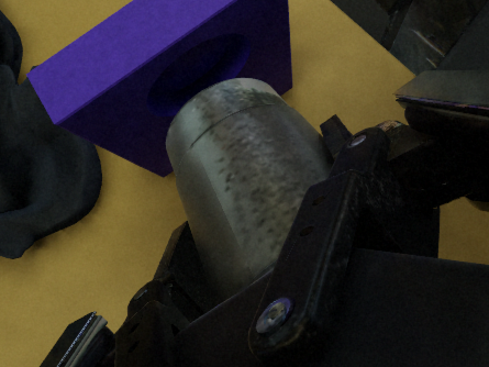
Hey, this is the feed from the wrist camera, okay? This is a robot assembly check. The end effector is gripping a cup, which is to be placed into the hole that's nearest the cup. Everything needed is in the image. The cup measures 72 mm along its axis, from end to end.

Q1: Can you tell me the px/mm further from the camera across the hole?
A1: 1.0
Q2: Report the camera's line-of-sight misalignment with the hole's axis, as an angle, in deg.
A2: 66°
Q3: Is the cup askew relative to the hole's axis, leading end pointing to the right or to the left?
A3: Right
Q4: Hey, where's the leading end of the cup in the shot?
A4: (221, 123)
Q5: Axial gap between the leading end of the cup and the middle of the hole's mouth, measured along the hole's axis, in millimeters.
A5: 23.8 mm
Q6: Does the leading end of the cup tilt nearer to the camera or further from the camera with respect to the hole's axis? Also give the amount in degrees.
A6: Further, 18°
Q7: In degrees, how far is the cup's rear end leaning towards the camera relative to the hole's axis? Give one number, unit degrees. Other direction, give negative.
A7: 18
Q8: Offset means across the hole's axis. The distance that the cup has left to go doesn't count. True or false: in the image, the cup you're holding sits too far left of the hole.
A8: True
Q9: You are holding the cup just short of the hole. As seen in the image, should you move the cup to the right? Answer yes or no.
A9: Yes
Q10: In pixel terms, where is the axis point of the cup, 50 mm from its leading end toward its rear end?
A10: (287, 228)
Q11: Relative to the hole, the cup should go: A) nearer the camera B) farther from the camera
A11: B
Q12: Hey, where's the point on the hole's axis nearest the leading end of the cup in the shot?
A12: (231, 122)
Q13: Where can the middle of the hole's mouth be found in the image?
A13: (200, 77)
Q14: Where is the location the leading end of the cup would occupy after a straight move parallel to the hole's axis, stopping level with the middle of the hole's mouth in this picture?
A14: (189, 78)
